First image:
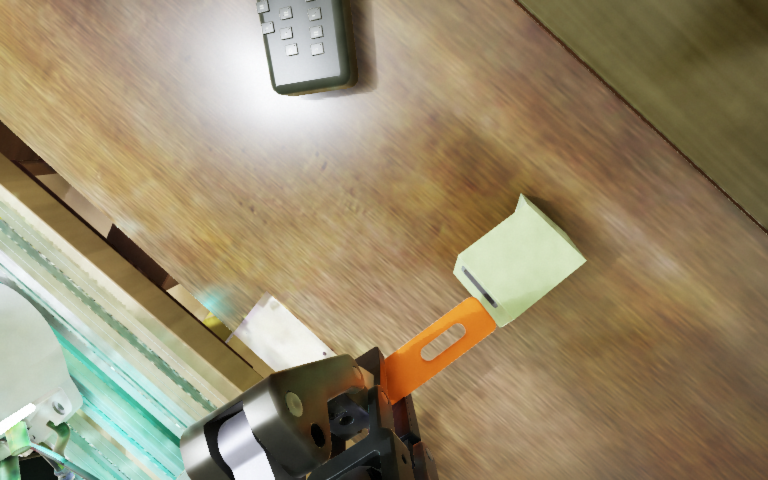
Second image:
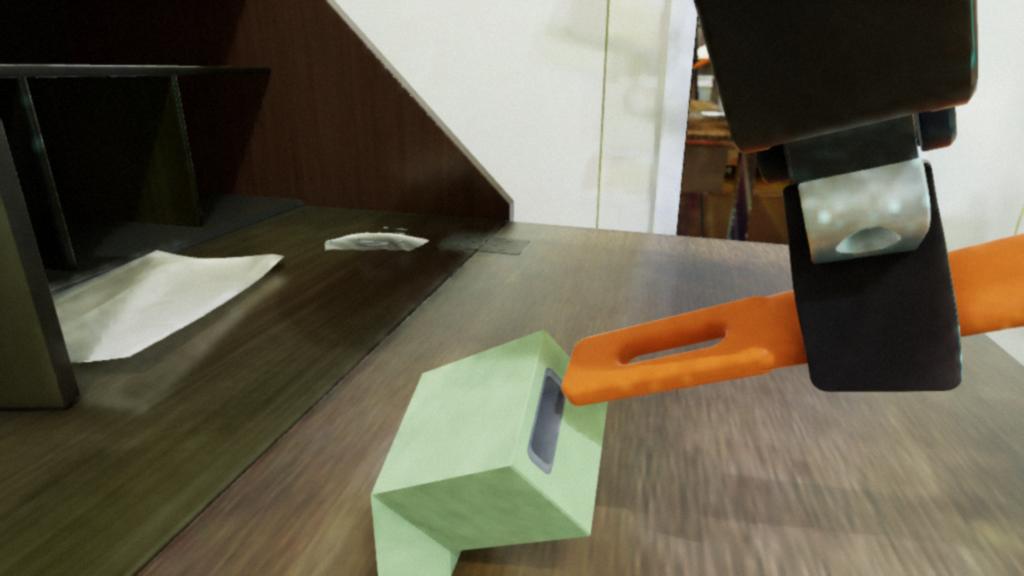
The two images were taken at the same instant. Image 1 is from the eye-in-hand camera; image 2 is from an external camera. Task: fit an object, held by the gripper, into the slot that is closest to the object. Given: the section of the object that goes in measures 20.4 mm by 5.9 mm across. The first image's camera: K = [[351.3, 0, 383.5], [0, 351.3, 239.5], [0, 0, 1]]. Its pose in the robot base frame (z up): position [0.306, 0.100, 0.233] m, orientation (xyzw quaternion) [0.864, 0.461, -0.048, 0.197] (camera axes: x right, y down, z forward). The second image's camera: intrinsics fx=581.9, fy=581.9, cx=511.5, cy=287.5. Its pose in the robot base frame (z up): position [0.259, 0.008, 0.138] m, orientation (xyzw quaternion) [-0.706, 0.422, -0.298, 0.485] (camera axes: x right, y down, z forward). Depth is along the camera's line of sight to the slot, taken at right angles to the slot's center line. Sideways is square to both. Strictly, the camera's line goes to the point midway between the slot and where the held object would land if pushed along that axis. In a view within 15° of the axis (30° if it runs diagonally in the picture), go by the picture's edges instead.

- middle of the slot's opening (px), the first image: (478,286)
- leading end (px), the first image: (485,310)
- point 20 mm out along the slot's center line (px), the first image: (449,309)
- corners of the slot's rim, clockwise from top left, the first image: (465,268), (495,302), (492,305), (463,272)
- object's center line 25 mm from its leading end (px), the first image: (446,339)
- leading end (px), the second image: (570,373)
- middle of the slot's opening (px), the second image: (548,418)
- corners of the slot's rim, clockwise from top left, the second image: (547,372), (564,391), (549,467), (529,449)
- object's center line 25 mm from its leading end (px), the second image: (663,353)
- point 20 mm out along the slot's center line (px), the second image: (619,400)
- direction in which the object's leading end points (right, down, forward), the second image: [-0.80, 0.26, 0.54]
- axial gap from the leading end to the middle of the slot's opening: 5.6 mm
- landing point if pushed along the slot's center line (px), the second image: (552,378)
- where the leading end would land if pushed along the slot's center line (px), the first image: (494,303)
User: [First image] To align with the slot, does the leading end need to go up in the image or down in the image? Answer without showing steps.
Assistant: up
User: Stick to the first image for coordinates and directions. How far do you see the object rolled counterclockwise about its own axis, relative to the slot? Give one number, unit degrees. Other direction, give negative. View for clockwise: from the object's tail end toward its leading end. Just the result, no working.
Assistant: -6
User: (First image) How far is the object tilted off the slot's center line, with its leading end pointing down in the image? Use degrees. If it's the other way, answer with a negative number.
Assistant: 1
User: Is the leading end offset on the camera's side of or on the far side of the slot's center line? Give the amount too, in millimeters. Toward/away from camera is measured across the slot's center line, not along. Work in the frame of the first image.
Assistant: 2.2 mm to the camera's side
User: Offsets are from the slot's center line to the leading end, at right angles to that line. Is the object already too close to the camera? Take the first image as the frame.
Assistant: Yes
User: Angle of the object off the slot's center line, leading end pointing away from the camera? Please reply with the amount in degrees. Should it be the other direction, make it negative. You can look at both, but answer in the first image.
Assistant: -4
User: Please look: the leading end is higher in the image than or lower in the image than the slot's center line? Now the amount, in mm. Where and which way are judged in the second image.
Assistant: 9.1 mm higher
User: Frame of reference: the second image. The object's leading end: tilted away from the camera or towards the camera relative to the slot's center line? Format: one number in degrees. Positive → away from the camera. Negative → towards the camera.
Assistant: -2
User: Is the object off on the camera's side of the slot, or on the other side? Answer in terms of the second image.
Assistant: the other side
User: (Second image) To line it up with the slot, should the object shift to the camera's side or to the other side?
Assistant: the camera's side
